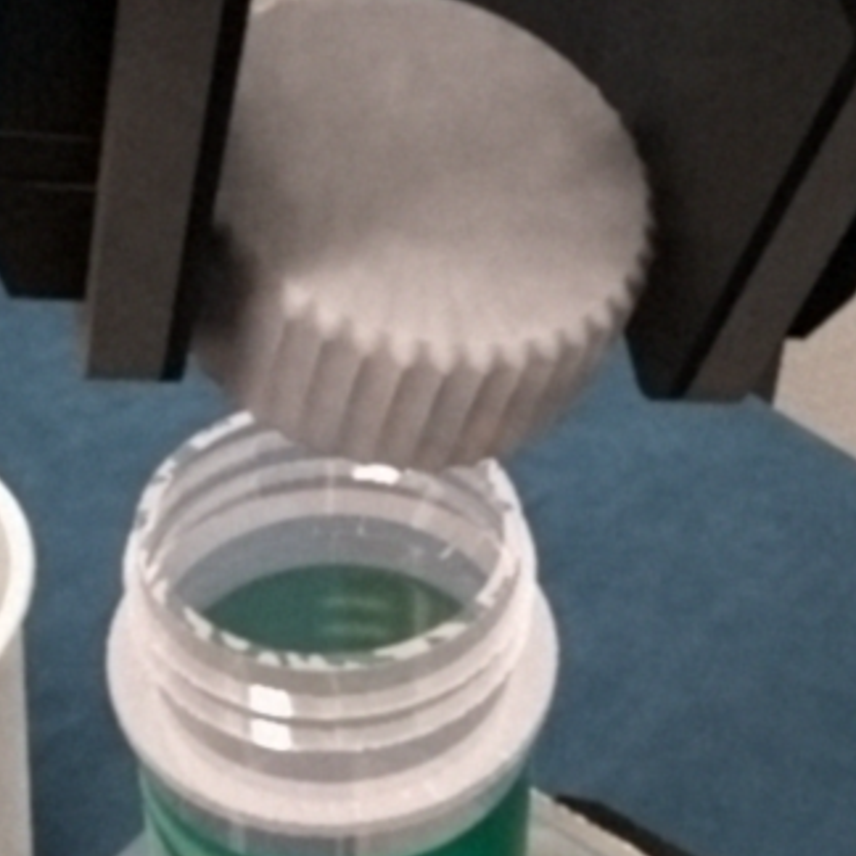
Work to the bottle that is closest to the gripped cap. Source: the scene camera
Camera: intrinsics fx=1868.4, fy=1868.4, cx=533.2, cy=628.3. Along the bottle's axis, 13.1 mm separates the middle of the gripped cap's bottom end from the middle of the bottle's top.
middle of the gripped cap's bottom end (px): (384, 277)
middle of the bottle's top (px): (330, 523)
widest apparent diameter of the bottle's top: 388 px
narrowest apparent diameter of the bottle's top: 271 px
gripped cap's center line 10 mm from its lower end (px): (414, 193)
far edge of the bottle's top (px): (329, 396)
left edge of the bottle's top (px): (132, 526)
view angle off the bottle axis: 45°
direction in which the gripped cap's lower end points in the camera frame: [-0.29, 0.47, 0.83]
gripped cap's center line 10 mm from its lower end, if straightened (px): (383, 168)
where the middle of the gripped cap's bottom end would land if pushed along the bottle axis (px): (384, 404)
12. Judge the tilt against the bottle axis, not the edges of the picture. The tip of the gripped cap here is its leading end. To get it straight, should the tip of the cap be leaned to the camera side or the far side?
Lean it 14° to the camera side.
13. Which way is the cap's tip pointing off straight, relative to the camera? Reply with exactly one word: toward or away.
away
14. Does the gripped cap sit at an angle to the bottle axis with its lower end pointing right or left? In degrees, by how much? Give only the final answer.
left, 13°
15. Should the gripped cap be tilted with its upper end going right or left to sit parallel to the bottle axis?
left
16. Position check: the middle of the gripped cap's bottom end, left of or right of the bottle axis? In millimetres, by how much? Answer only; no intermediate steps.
right, 4.6 mm
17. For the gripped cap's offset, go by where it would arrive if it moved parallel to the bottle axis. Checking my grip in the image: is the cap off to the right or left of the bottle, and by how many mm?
Right, 4.6 mm
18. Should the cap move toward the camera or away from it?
toward
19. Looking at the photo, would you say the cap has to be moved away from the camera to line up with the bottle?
No
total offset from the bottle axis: 14.8 mm
